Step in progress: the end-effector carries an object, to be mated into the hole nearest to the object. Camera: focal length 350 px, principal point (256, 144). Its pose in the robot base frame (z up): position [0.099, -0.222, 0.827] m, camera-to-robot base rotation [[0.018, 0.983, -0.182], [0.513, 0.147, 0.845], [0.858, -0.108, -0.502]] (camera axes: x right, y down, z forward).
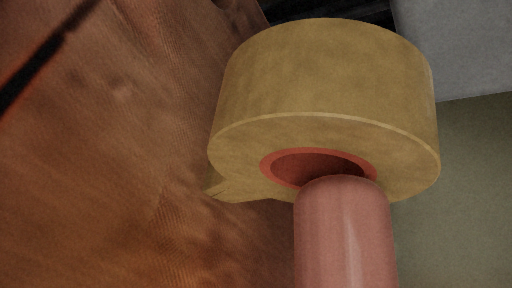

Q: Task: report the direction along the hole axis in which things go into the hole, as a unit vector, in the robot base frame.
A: [-0.95, 0.32, 0.00]
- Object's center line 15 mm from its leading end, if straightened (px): (336, 224)
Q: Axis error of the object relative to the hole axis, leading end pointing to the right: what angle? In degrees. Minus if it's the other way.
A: -6
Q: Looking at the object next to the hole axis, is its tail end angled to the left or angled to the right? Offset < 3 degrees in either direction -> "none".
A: Right
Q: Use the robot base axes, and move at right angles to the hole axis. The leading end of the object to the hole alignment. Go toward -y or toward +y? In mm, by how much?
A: 0 mm
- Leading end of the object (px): (338, 178)
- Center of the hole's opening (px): (316, 173)
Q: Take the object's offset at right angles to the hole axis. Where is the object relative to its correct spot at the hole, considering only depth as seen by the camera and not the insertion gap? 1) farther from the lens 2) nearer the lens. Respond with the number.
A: 2
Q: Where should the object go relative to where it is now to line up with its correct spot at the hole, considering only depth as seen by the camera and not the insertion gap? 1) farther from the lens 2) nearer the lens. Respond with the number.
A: 1
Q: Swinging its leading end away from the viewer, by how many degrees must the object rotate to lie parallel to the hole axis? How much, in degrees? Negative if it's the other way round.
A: 7
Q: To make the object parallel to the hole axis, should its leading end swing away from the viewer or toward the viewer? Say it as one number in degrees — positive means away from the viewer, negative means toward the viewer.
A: 7
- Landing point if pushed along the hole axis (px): (338, 171)
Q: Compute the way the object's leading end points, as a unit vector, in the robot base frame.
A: [-0.98, 0.17, -0.06]
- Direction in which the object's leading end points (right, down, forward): [0.02, -0.93, 0.35]
